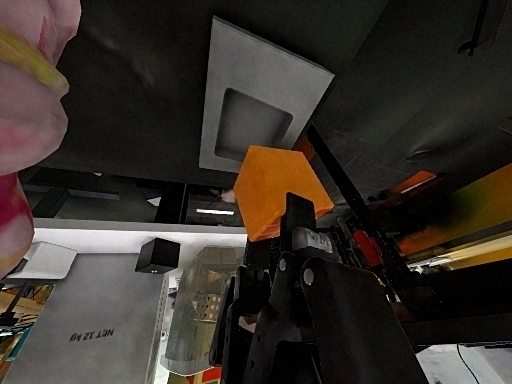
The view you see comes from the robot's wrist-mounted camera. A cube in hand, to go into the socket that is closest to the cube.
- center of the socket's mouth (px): (251, 136)
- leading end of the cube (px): (265, 170)
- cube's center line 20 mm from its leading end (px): (273, 187)
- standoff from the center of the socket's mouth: 15 mm
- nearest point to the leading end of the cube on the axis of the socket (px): (253, 147)
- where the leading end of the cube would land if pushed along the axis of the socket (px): (262, 159)

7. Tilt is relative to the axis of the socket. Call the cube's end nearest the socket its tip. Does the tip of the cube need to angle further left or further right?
Further right

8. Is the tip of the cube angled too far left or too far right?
Too far left

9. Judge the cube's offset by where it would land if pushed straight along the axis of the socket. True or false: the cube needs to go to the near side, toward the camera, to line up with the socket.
True

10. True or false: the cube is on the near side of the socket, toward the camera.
False

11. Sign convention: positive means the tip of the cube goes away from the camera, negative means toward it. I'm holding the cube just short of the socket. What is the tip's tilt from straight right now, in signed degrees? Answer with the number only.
-11
